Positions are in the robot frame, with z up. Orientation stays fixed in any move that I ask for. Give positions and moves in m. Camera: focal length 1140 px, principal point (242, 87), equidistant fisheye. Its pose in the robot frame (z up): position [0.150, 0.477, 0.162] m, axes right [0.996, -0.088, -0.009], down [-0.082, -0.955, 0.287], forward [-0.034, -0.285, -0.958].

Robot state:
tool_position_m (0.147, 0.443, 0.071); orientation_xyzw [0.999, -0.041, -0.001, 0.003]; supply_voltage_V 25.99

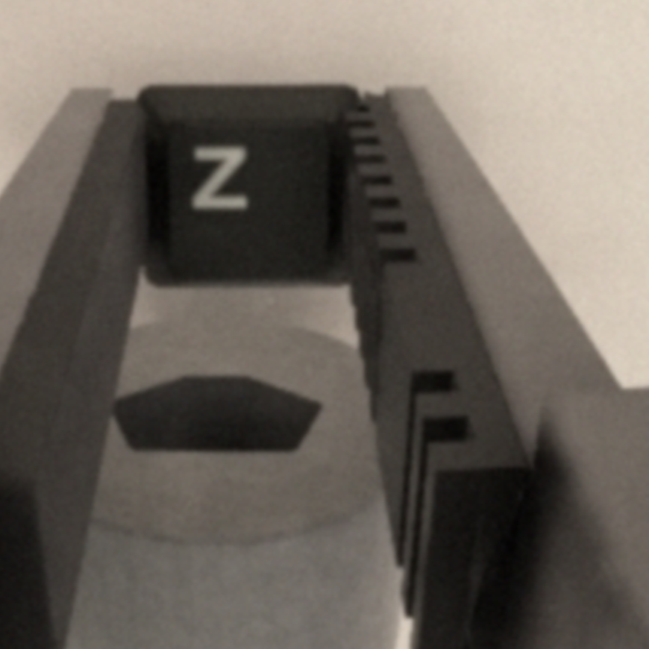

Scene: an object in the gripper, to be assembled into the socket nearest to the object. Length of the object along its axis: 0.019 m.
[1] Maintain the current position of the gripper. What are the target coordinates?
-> (0.147, 0.443, 0.071)
